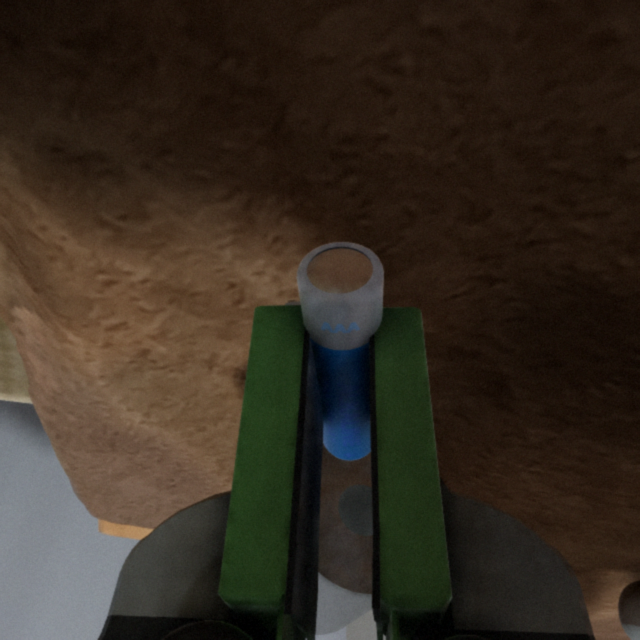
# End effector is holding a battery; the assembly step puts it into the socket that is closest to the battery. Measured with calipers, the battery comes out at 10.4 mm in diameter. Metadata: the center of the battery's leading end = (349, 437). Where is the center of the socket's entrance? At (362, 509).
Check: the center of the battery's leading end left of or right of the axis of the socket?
left

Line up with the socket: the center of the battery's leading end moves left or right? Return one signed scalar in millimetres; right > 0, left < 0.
9.4

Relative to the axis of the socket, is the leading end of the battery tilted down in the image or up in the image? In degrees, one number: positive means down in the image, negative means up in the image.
-2

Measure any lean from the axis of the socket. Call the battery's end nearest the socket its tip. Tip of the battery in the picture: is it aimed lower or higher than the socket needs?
higher

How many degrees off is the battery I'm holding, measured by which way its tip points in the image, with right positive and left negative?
18°

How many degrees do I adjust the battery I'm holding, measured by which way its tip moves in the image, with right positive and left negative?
-18°

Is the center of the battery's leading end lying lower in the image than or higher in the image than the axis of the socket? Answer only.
higher
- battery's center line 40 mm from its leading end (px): (341, 293)
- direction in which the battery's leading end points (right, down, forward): [0.07, 0.63, 0.77]
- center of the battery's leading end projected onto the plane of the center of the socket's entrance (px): (321, 485)
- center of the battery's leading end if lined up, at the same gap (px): (399, 465)
